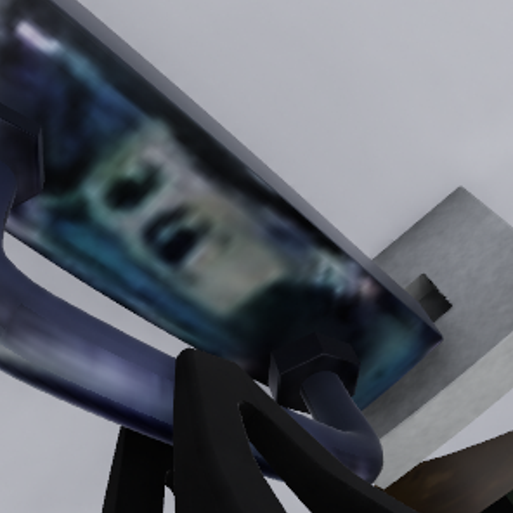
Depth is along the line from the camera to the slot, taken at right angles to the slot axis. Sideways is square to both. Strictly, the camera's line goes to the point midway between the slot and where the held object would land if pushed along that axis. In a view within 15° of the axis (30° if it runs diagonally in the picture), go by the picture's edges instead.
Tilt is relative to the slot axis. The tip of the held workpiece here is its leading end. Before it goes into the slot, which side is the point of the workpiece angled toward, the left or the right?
It's angled toward the right.
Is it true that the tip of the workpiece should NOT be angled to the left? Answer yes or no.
no
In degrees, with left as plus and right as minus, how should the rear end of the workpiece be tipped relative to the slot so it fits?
-7.2°
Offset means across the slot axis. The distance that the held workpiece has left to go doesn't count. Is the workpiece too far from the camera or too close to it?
Too close to the camera, by 15.6 mm.
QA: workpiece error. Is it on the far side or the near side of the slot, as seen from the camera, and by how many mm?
Near side, 15.6 mm
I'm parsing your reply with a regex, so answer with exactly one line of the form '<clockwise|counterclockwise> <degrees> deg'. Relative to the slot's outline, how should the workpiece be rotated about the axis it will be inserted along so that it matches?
counterclockwise 2.6 deg
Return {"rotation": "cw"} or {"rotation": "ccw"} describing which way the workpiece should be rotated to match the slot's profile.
{"rotation": "ccw"}
